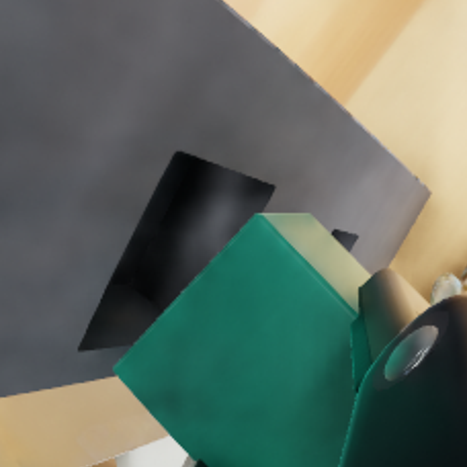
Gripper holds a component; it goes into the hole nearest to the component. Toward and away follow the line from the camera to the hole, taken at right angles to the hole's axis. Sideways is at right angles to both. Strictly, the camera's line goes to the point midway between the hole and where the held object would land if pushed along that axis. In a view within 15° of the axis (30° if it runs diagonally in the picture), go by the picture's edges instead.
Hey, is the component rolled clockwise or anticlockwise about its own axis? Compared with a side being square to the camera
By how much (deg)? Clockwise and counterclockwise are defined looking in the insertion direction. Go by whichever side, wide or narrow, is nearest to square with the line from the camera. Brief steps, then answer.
Across its leading end, its midline runs from (157, 346) to (287, 210)
Square to the camera, that would run from (146, 350) to (291, 215)
So it's rolled about 20° anticlockwise
=> 20° anticlockwise
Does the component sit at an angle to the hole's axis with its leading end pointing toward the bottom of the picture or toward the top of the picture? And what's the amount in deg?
11° up
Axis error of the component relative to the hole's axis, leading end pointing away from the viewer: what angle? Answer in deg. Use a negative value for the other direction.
-15
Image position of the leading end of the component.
(218, 282)
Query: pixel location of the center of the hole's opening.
(186, 260)
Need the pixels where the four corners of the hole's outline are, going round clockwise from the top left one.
(176, 149), (277, 186), (194, 336), (76, 352)
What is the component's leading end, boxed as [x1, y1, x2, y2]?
[109, 210, 308, 369]
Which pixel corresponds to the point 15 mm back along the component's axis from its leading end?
(289, 357)
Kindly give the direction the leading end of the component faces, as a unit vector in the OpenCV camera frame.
[-0.69, -0.71, 0.14]
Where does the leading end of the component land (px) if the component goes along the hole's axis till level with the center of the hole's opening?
(186, 258)
